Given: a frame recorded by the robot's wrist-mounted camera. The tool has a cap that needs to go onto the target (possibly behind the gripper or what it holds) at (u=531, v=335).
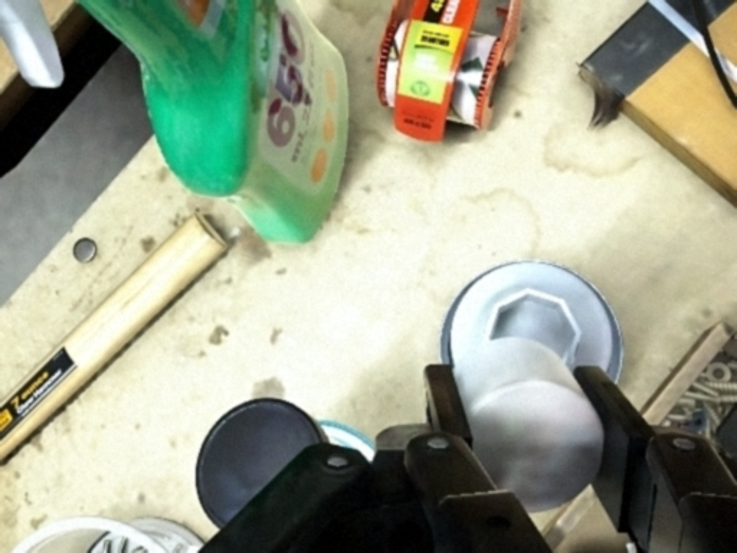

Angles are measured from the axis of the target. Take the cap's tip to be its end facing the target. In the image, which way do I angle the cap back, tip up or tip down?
Tip down
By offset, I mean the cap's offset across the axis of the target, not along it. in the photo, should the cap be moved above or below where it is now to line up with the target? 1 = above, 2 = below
1
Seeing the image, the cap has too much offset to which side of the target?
The left
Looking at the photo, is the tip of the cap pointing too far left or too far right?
It's pointing too far left.
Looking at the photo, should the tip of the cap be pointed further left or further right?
It should be pointed further right.
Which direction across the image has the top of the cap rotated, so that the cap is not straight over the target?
Right
